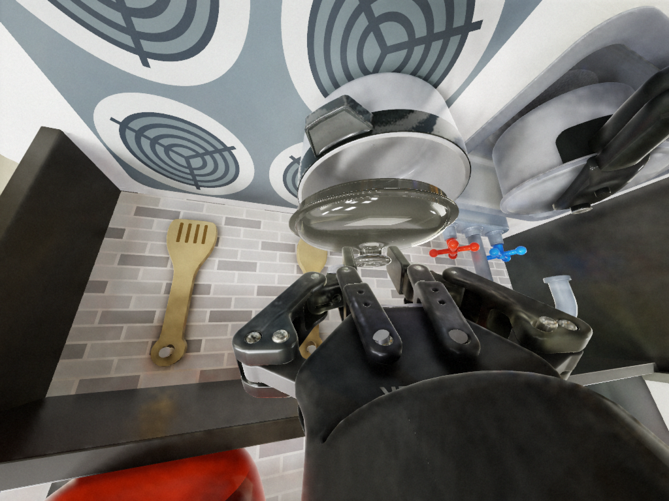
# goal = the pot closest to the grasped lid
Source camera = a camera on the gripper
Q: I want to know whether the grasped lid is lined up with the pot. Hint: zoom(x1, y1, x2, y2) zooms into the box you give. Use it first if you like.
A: zoom(200, 90, 570, 460)
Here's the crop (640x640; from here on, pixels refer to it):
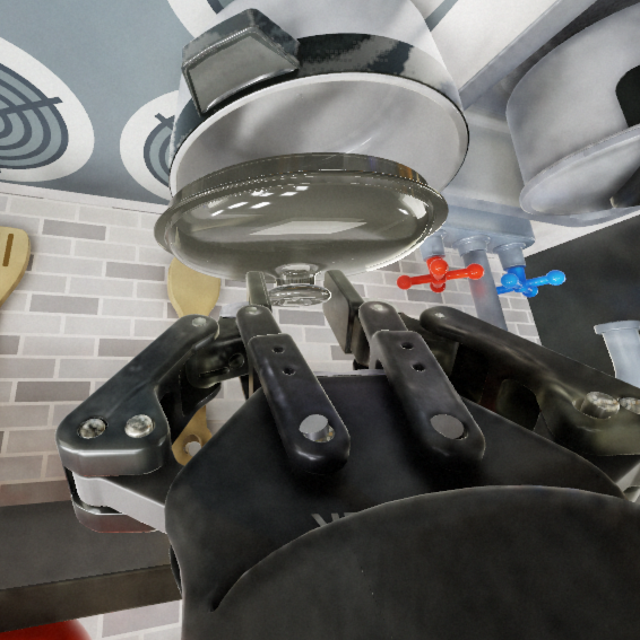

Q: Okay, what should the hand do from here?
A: Swing the grasped lid's back end 7.3° toward the viewer, pivoting on its leading end. Move the grasped lid 9.1 mm to the right and 4.6 mm toward the viewer. Then slide it straight in.

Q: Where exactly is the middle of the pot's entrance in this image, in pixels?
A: (309, 190)

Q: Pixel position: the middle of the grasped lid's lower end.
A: (291, 217)

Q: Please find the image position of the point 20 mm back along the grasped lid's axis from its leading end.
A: (293, 260)

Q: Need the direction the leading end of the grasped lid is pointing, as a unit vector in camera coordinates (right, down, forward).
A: [-0.02, -0.98, 0.21]

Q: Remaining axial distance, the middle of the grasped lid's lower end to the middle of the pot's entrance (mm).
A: 10.0 mm

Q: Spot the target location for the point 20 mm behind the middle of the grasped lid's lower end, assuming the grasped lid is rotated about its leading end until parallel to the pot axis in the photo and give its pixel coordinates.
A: (295, 258)

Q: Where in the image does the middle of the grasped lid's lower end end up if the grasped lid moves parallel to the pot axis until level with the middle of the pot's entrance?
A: (289, 198)
